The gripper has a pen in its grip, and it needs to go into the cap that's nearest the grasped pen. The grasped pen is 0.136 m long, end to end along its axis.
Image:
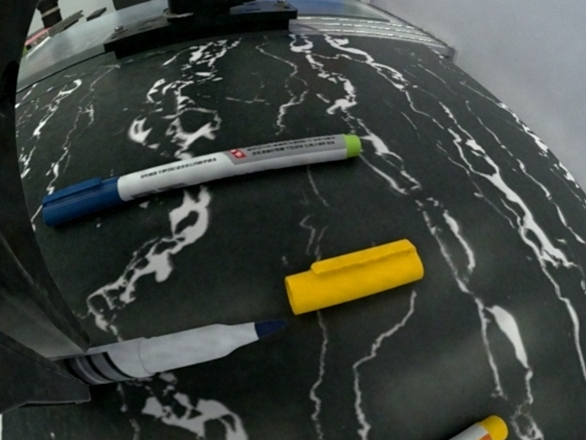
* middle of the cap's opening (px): (290, 296)
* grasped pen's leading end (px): (286, 322)
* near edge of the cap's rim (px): (291, 294)
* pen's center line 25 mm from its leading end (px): (188, 347)
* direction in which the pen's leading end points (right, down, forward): [0.95, -0.26, 0.17]
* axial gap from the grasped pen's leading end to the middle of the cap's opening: 3.6 mm
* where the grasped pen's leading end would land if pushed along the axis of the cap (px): (301, 318)
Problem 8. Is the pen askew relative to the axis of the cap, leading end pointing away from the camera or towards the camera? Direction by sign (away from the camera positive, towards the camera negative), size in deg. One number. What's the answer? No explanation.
-4
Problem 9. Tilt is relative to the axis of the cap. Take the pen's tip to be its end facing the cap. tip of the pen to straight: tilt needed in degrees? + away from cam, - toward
+4°
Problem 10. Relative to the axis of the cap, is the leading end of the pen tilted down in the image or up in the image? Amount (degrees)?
1° up
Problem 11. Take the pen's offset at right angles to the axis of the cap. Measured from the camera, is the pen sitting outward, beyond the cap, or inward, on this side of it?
Inward
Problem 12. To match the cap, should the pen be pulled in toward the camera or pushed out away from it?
Pushed out
